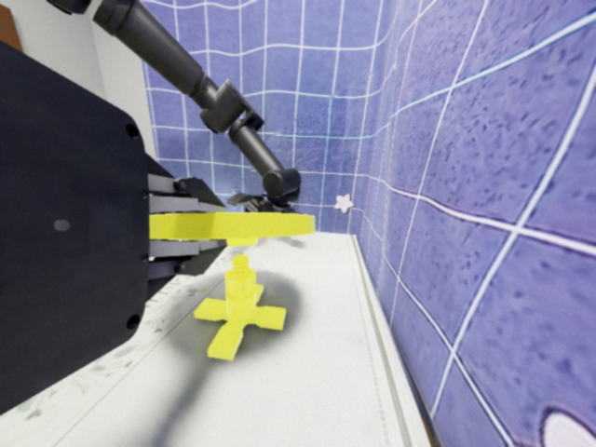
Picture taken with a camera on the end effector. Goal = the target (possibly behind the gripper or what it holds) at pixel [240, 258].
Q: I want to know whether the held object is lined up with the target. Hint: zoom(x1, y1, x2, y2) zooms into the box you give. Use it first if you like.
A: zoom(190, 180, 290, 280)
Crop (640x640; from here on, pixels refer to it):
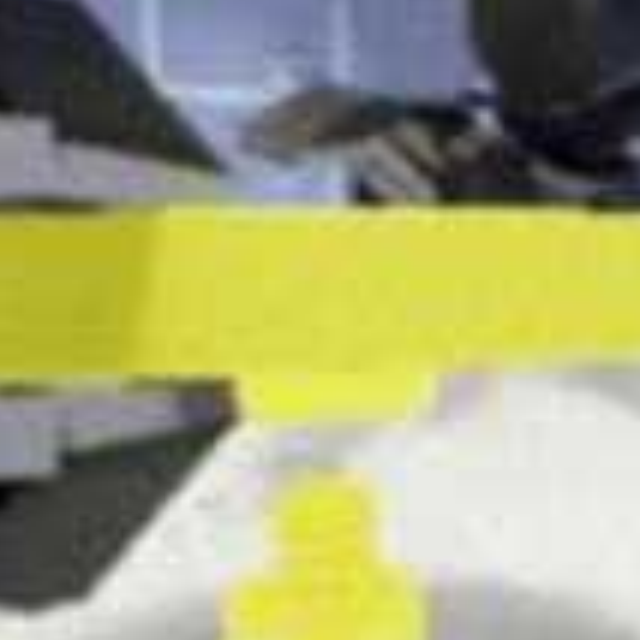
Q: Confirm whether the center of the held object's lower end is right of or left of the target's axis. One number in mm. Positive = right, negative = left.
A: 1.7
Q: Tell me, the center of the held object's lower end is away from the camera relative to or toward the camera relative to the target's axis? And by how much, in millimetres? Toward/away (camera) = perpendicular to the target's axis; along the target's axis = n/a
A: Unclear from this view: probably between 9.0 mm toward and 2.0 mm away. I'd look again from closer, or from another side.
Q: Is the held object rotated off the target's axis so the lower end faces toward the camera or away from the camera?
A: Toward
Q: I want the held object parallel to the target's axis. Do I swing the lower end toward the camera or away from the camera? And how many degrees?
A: 19° away
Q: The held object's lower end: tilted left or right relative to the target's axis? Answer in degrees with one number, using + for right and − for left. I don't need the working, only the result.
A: 0
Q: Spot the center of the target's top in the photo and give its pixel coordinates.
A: (324, 498)
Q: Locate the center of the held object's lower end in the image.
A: (330, 410)
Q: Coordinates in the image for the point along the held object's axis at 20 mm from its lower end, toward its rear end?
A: (329, 313)
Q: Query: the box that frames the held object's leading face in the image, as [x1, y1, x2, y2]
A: [221, 401, 433, 421]
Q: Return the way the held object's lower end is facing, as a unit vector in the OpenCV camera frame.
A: [0.02, 1.00, -0.02]
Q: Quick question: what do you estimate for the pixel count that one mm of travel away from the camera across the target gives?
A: 2.3
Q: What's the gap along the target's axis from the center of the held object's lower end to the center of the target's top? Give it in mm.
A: 20.0 mm
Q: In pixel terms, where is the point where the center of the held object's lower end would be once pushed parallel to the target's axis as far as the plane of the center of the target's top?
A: (332, 498)
